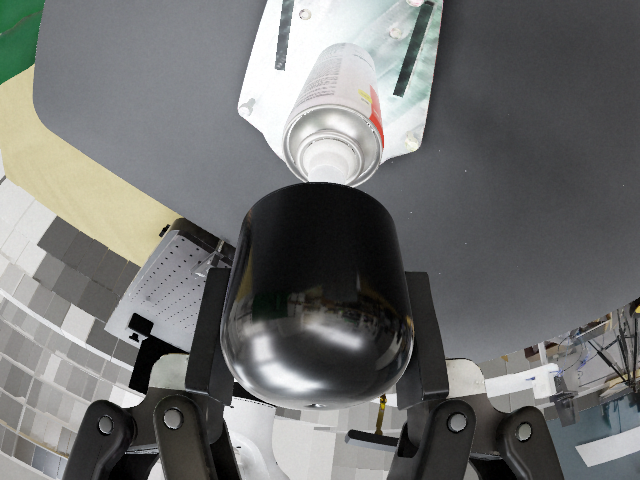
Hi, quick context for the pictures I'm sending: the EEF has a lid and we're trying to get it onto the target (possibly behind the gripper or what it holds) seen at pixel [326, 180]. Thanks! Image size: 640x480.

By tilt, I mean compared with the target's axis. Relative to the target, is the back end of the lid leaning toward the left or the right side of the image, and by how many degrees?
Toward the right side, 6.0 degrees
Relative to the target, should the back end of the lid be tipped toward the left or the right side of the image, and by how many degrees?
Toward the left side, 6.0 degrees
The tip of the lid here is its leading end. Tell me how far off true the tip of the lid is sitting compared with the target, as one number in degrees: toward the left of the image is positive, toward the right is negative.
6.0°
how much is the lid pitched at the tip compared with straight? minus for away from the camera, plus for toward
-2.4°
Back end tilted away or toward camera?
toward
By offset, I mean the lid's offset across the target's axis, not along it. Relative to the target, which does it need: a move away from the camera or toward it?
away
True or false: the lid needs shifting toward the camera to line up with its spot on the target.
False
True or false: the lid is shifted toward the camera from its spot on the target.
True
